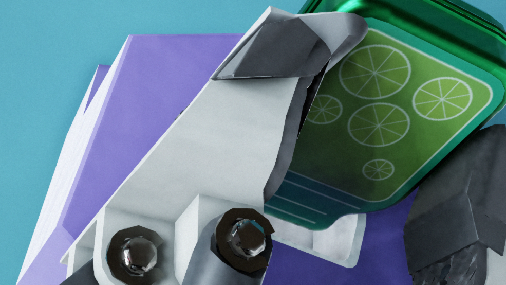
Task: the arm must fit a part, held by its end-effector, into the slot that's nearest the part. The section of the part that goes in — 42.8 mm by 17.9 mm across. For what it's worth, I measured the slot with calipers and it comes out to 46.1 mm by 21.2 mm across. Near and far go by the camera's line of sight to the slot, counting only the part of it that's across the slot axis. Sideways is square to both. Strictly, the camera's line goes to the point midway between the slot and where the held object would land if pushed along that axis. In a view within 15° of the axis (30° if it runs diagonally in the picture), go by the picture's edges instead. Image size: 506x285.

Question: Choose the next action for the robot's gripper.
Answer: Swing the part's tail end 7° down in the image and 10° closer to the camera, pivoting on its leading end. Then push it straight in.
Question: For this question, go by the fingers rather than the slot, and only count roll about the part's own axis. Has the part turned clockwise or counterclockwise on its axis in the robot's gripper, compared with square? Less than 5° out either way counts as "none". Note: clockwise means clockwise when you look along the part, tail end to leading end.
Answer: none
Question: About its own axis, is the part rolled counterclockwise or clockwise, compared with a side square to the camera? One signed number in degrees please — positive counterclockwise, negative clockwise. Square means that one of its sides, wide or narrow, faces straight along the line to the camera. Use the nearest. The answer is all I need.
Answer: 29
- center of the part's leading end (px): [279, 195]
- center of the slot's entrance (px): [275, 193]
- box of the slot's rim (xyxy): [177, 120, 361, 264]
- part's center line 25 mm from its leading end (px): [333, 133]
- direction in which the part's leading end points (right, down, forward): [-0.50, 0.60, 0.62]
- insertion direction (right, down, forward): [-0.48, 0.44, 0.76]
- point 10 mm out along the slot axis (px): [295, 177]
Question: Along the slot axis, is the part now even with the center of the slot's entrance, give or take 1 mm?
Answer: yes
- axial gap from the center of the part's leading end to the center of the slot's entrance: 0.7 mm
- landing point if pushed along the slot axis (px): [278, 196]
